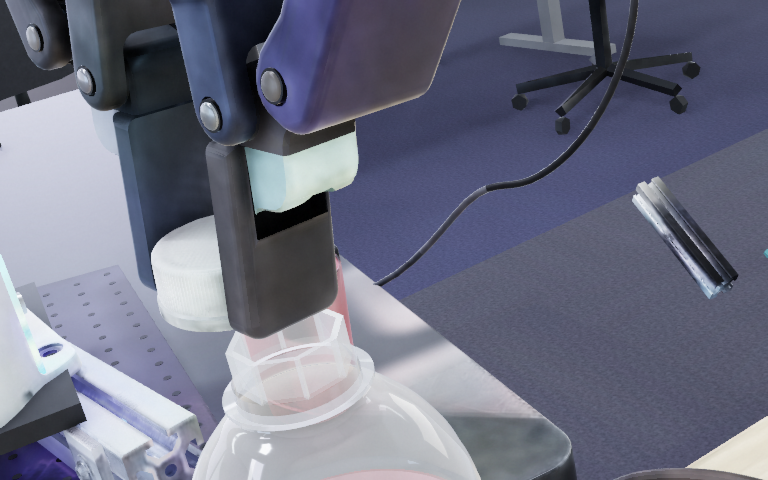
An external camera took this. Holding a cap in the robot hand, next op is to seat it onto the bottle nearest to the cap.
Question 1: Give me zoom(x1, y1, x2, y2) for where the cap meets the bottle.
zoom(80, 150, 410, 480)
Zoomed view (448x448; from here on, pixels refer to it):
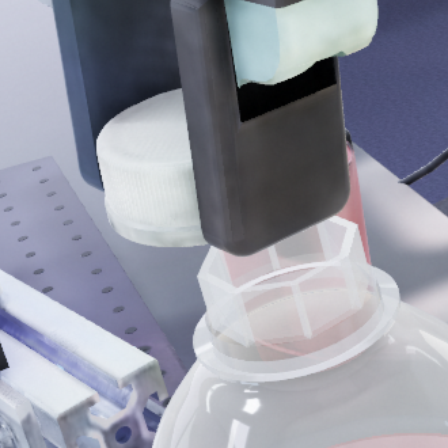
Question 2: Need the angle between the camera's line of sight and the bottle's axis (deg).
64.1°
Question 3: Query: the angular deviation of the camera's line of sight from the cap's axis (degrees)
63.2°
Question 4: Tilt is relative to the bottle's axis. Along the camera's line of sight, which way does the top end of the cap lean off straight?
Toward the camera
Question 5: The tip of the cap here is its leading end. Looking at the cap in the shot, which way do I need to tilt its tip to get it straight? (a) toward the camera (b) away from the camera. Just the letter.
a
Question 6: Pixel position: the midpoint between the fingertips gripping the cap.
[215, 198]
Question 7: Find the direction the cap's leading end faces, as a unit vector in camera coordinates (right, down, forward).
[0.13, 0.89, 0.43]
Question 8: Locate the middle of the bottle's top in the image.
[278, 250]
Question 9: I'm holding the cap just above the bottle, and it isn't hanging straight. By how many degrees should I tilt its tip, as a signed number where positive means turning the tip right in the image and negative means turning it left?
3.7°
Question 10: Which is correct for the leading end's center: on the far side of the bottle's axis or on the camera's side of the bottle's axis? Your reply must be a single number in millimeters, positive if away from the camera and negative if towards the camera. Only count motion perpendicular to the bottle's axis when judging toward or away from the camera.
10.8
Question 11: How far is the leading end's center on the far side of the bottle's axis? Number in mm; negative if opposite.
10.8
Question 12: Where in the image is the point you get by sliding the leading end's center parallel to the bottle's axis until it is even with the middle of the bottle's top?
[218, 234]
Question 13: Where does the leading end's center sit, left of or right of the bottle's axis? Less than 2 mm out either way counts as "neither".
Left
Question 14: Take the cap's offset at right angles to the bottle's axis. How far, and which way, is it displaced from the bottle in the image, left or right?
7.7 mm left
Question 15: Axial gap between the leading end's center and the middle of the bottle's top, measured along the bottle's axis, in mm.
6.3 mm
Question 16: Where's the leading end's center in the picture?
[207, 196]
